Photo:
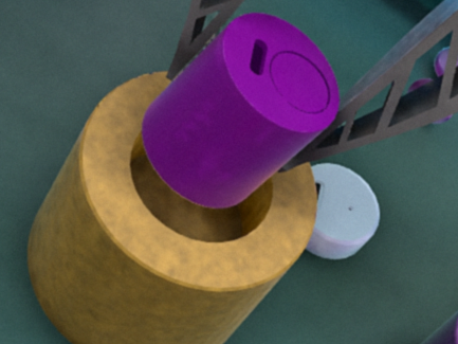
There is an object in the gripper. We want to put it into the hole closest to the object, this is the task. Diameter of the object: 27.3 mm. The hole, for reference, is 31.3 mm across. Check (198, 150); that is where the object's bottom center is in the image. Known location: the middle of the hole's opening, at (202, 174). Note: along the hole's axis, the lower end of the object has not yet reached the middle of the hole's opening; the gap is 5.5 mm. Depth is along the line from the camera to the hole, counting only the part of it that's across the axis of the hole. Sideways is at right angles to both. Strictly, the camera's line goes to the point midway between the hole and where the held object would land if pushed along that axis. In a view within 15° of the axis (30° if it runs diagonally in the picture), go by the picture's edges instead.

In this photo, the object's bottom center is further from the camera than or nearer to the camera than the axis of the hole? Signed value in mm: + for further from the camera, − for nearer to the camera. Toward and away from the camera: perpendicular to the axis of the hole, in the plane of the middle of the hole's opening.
0.5

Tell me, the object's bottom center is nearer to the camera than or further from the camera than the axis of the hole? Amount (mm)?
0.5 mm further

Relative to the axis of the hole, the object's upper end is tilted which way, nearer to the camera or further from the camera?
Further

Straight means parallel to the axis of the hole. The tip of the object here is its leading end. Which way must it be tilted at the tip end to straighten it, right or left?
right

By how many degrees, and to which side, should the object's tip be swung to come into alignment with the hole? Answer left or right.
9.3 degrees, right
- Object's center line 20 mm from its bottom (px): (253, 98)
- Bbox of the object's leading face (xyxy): [141, 93, 254, 208]
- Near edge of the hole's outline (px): (167, 227)
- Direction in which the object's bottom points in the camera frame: [-0.58, 0.54, 0.61]
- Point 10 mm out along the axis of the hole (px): (219, 150)
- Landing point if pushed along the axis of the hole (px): (189, 163)
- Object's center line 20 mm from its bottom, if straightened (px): (233, 98)
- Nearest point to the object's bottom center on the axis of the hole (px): (211, 161)
